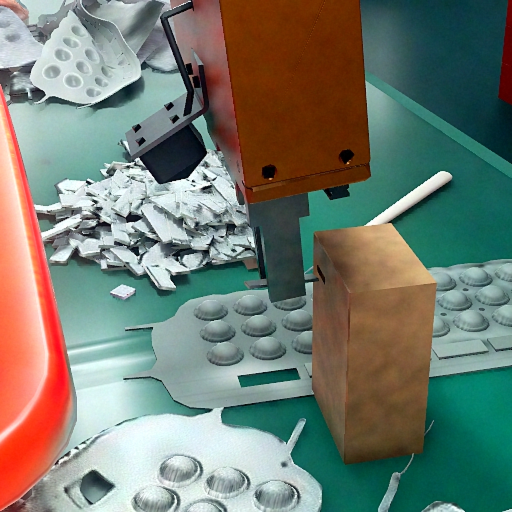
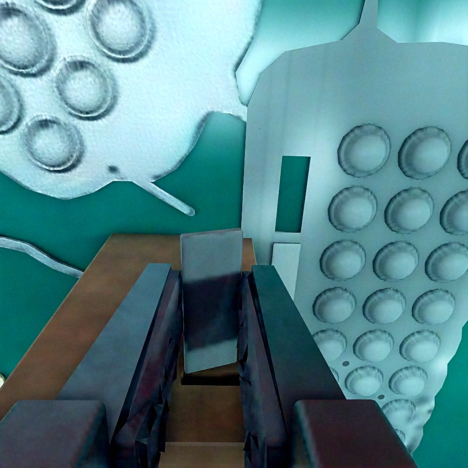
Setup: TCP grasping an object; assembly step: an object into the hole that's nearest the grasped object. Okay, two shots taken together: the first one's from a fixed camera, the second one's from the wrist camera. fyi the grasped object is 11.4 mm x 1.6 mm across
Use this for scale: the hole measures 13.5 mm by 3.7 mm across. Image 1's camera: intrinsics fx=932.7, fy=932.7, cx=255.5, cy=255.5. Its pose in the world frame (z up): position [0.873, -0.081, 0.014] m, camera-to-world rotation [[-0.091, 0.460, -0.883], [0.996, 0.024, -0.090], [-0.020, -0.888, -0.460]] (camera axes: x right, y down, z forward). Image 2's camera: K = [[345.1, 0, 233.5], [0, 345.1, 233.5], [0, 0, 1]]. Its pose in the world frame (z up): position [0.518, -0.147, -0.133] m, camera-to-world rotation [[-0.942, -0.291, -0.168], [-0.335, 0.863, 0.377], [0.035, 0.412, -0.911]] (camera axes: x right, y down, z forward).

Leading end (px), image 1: [315, 277]
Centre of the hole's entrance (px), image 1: [321, 274]
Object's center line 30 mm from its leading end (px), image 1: [250, 284]
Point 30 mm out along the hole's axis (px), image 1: [256, 282]
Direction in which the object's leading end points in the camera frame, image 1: [0.98, -0.11, 0.18]
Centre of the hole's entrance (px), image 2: [211, 378]
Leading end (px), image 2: [210, 365]
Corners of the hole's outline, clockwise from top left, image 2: [181, 371], [242, 372], [243, 385], [179, 385]
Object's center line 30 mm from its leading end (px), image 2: [212, 242]
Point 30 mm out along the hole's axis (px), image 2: [215, 256]
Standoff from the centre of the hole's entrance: 2.6 mm
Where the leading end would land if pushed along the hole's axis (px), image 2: [210, 375]
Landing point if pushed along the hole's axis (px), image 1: [321, 276]

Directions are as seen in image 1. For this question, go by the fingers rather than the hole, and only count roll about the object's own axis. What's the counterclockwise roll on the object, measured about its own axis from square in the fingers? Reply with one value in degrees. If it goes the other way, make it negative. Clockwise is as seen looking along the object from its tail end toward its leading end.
17

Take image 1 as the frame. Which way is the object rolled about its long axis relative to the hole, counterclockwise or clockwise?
Counterclockwise

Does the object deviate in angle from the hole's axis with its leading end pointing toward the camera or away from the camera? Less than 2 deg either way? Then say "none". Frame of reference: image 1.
none

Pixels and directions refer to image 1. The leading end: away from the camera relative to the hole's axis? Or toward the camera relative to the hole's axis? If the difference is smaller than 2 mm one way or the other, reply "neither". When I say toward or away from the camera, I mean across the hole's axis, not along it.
neither
